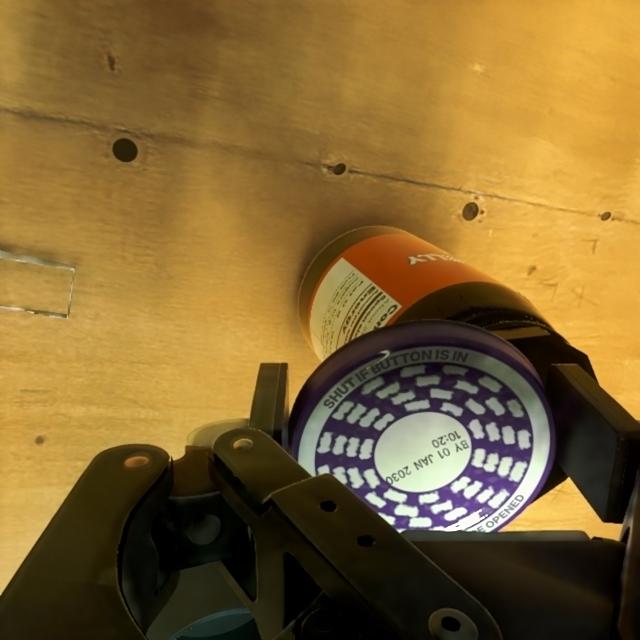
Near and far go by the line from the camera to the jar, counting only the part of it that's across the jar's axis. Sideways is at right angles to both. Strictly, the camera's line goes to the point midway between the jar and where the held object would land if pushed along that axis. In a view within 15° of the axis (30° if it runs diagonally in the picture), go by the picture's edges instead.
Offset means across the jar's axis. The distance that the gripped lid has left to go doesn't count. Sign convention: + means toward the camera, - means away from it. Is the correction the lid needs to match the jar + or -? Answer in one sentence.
The correction is -.

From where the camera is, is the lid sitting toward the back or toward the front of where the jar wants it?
front

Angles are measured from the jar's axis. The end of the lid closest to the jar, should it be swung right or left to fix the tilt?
It should be swung left.

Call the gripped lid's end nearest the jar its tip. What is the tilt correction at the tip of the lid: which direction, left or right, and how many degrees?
Left, 13.5°

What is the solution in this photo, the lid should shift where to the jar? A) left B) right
B
